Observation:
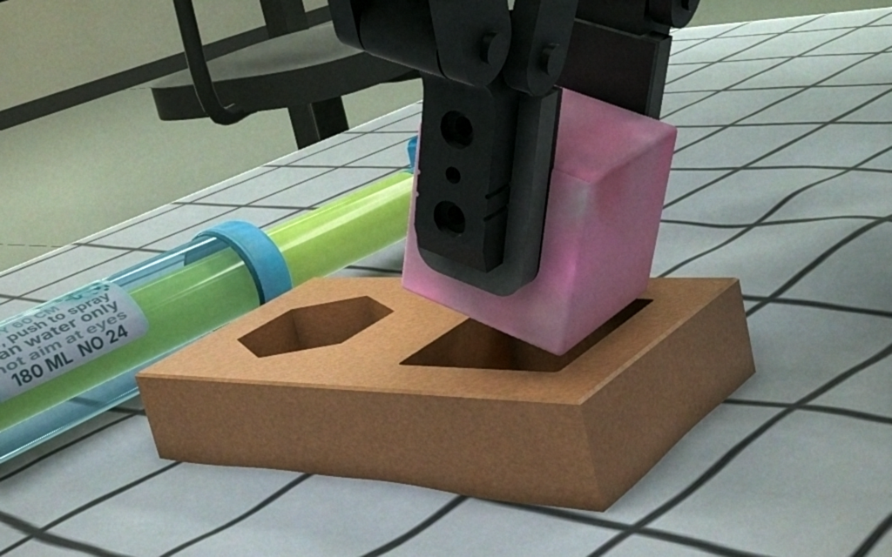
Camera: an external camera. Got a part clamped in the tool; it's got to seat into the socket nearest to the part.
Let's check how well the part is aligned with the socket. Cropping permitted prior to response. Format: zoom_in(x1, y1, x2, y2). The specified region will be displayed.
zoom_in(240, 20, 740, 520)
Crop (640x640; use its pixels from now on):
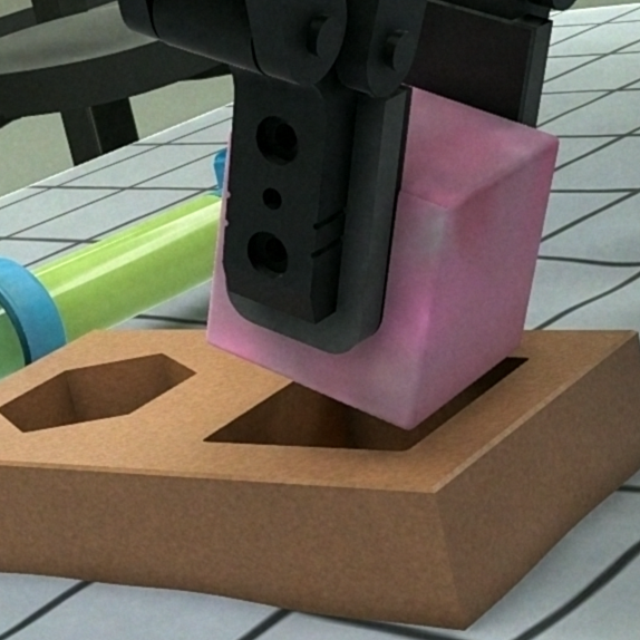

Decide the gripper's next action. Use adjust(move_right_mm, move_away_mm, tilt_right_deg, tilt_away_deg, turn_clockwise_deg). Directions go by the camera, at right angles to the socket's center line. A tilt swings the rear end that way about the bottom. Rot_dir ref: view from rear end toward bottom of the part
adjust(-1.4, 1.0, -18, 13, 2)

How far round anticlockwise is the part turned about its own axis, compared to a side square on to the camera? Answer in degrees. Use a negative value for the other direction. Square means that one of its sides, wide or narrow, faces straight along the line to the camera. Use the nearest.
-28.1

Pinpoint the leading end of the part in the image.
(365, 346)

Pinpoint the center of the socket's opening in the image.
(367, 399)

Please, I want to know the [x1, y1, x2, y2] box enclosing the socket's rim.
[199, 354, 533, 451]

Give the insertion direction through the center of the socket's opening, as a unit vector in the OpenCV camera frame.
[0.22, 0.94, 0.27]

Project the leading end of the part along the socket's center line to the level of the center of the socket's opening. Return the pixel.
(376, 399)
